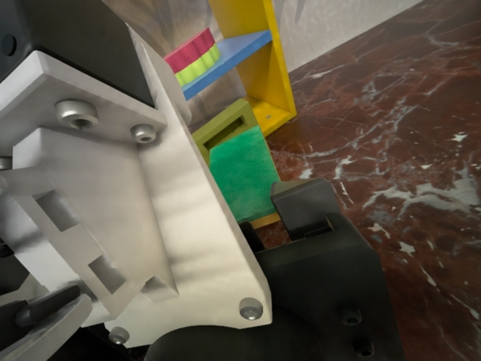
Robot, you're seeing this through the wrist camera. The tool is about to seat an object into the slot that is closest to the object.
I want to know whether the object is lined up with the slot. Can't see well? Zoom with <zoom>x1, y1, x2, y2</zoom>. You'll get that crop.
<zoom>150, 20, 370, 240</zoom>
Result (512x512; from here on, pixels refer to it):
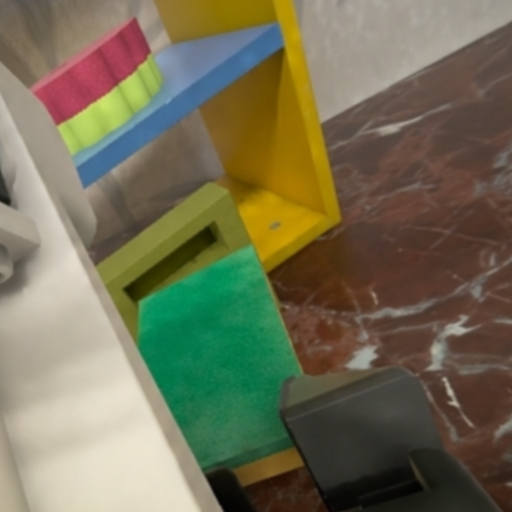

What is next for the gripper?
Swing the object's tail end 17° right and 9° toward the top of the picture, pivoting on its leading end. Move the object 3 mm left and 1 mm toward the bottom of the picture. Then push it straight in.

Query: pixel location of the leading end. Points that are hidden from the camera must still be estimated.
(202, 287)

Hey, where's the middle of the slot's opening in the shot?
(177, 269)

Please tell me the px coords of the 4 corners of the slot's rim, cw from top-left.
(121, 289), (214, 219), (229, 249), (142, 315)

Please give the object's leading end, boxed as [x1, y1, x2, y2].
[139, 242, 266, 326]

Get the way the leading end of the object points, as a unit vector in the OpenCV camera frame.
[-0.11, -0.71, 0.70]

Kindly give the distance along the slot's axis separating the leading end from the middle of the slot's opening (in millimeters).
33 mm

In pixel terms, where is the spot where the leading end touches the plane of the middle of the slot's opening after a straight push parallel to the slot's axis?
(181, 267)

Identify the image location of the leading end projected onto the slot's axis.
(198, 289)
